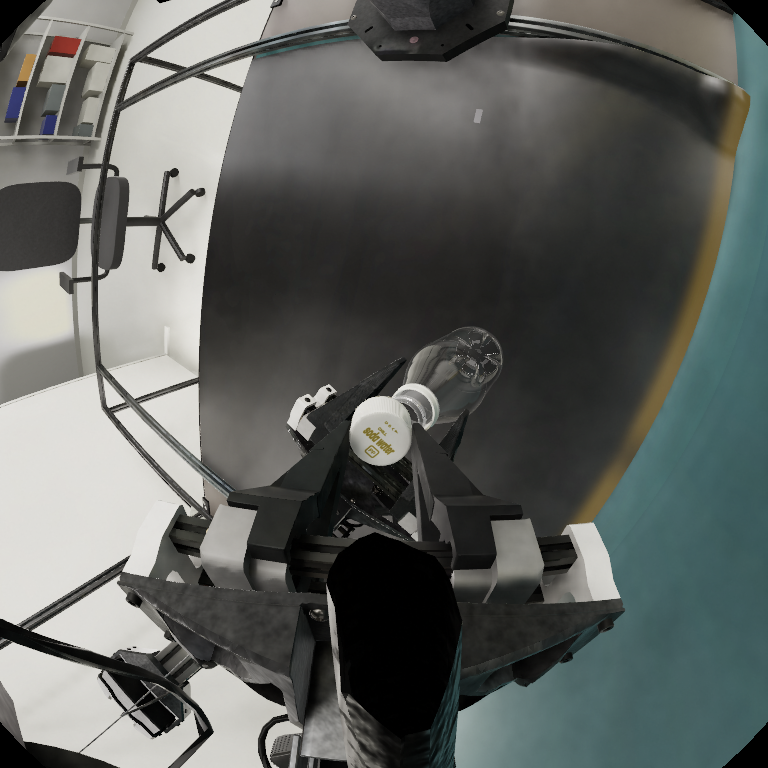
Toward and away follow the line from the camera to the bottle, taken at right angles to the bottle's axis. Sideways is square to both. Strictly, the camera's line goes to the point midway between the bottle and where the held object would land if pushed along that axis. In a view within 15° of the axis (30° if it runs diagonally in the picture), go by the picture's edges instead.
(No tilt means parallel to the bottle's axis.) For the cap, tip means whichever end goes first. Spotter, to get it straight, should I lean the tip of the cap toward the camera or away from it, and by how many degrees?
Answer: Toward the camera, 18°
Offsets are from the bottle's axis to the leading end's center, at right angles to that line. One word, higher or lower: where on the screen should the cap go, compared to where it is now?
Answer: lower
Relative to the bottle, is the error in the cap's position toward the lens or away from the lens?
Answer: Toward the lens
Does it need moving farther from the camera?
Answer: Yes.
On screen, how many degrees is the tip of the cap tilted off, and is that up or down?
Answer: 19°, up
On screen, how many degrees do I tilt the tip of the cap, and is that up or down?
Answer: 19°, down
